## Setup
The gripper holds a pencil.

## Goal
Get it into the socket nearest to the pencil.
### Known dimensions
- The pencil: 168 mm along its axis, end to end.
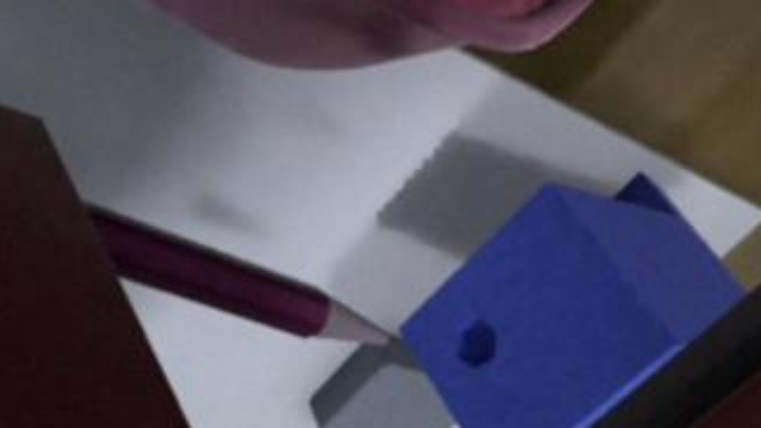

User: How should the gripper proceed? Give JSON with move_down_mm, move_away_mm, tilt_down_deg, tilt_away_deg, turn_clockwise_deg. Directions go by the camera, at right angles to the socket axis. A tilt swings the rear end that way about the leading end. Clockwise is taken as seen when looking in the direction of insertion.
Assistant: {"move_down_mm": -1.2, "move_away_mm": 0.1, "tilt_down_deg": 11, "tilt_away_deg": -5, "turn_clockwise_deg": 0}
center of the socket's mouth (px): [474, 342]
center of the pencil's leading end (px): [401, 344]
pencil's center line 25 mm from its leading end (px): [294, 306]
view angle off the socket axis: 33°
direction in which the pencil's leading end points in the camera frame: [0.75, 0.32, 0.58]
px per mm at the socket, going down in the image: 5.5
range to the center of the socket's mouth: 19.9 cm
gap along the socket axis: 22.0 mm
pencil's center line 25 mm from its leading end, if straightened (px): [301, 338]
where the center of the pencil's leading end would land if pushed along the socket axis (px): [474, 348]
